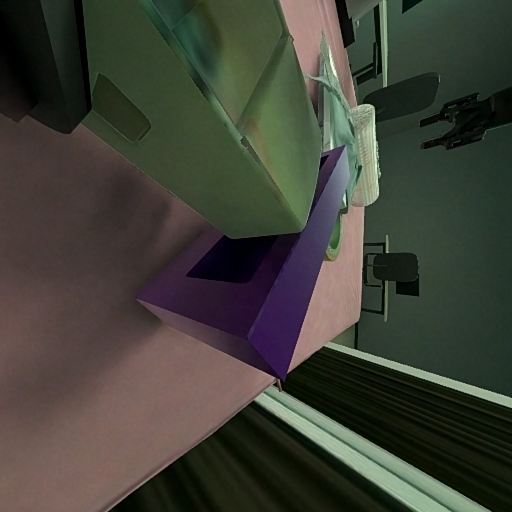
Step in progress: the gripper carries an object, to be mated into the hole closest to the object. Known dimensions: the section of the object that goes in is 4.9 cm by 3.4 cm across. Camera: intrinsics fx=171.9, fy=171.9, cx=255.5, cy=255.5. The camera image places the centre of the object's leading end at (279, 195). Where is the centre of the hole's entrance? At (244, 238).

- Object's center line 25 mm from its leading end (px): (246, 146)
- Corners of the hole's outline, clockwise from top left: (242, 215), (298, 204), (247, 284), (183, 276)
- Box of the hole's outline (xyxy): [183, 204, 298, 284]
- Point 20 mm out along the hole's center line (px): (222, 198)
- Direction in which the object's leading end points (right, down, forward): [0.56, 0.45, 0.70]
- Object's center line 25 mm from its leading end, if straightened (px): (257, 133)
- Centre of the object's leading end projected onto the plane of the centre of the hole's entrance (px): (285, 212)
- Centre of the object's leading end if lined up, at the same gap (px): (235, 222)
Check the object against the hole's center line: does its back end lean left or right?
Left
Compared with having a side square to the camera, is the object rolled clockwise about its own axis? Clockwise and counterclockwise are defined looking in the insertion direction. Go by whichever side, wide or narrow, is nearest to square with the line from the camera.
Yes
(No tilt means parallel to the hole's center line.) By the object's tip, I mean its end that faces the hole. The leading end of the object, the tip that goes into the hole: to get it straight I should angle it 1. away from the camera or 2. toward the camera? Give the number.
2
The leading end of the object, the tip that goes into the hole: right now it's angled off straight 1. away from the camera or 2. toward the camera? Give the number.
1
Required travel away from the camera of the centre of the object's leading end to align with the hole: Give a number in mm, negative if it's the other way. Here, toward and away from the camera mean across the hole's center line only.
-6
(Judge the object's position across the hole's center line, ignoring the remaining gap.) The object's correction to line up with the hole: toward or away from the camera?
Toward
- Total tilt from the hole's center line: 22 degrees
